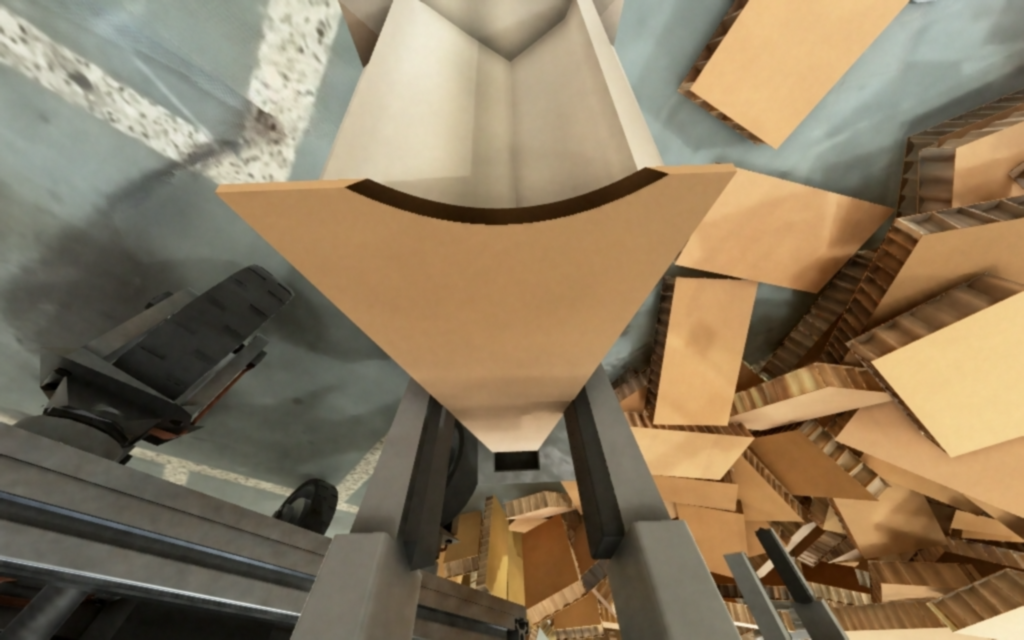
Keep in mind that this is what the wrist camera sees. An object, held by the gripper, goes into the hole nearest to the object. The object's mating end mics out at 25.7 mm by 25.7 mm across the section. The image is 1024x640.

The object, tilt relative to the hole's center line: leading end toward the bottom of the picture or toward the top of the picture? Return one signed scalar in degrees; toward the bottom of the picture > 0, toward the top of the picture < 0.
+4.6

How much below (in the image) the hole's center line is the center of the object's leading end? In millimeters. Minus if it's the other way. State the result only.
-9.9

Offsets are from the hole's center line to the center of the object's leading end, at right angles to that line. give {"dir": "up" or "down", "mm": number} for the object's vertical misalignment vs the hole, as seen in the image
{"dir": "up", "mm": 9.9}

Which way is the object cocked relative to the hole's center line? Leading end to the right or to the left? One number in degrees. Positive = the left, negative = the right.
-0.6
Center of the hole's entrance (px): (515, 445)
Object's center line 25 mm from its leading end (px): (513, 420)

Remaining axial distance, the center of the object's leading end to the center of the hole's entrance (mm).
Can't tell exactly from nearly end-on: roughly 0 to 16 mm. A side view would settle it.
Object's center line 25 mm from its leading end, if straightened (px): (514, 424)
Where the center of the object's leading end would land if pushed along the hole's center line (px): (514, 427)
